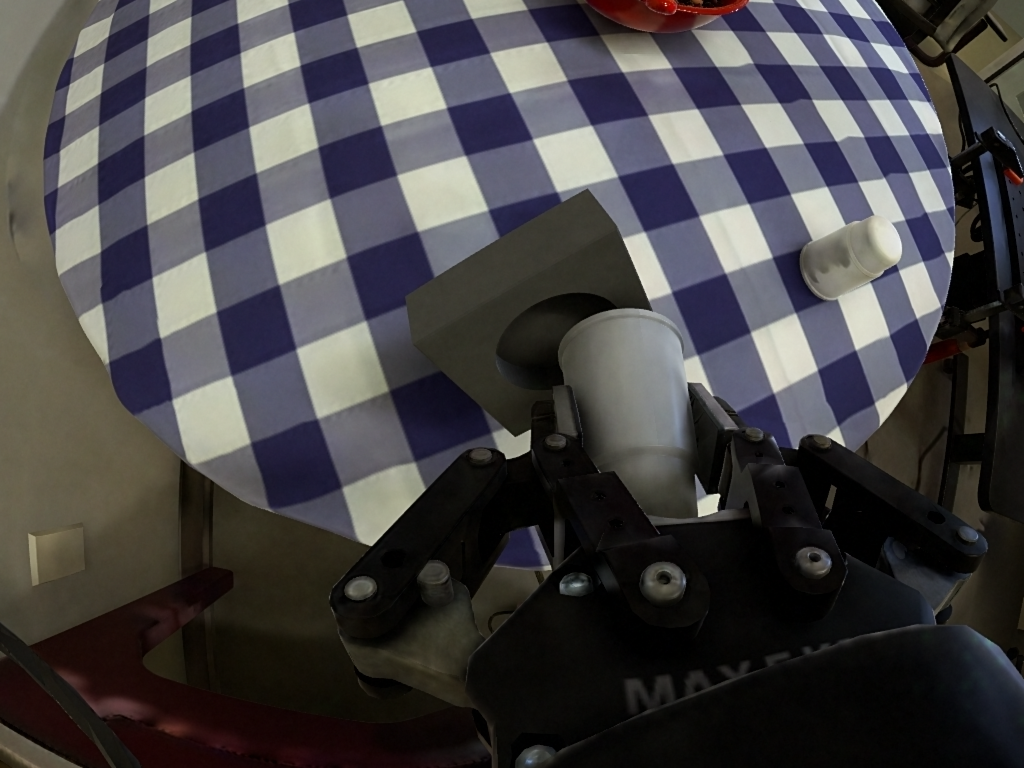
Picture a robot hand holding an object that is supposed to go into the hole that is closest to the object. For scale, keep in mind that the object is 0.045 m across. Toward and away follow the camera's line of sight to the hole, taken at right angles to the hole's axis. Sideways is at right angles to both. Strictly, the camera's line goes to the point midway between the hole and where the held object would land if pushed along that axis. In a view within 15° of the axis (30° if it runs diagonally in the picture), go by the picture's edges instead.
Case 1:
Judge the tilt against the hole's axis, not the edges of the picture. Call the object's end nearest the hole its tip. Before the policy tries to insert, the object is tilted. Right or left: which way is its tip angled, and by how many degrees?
Right, 16 degrees
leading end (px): (621, 351)
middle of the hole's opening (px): (561, 345)
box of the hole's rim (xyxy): [495, 292, 623, 390]
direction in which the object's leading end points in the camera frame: [0.01, -0.82, 0.57]
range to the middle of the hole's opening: 18.0 cm
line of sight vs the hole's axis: 49°
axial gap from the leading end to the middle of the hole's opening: 8.8 mm
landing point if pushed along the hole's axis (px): (611, 334)
